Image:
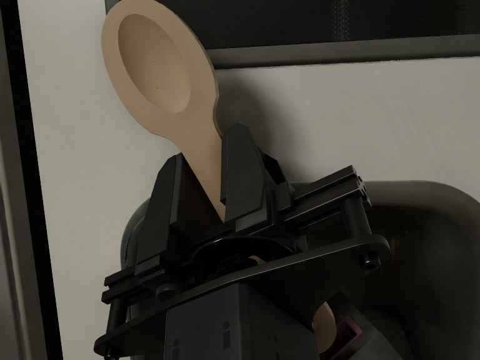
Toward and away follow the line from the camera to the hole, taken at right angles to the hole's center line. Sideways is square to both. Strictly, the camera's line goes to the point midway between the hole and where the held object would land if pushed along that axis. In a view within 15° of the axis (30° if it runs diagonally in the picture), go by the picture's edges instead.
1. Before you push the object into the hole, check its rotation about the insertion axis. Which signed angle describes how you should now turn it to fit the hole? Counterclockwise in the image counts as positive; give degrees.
+16°
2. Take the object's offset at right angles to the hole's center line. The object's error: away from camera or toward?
Toward the camera.
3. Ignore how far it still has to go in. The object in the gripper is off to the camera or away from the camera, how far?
To the camera, 2.9 mm.
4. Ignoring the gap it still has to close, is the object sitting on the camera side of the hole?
Yes
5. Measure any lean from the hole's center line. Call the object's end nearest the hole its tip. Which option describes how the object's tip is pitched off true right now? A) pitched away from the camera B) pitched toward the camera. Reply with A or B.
B
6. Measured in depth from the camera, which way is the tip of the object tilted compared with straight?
Toward the camera
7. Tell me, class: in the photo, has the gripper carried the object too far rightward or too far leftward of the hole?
It has carried it too far leftward.
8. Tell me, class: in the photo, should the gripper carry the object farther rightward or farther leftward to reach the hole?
It should carry it farther rightward.
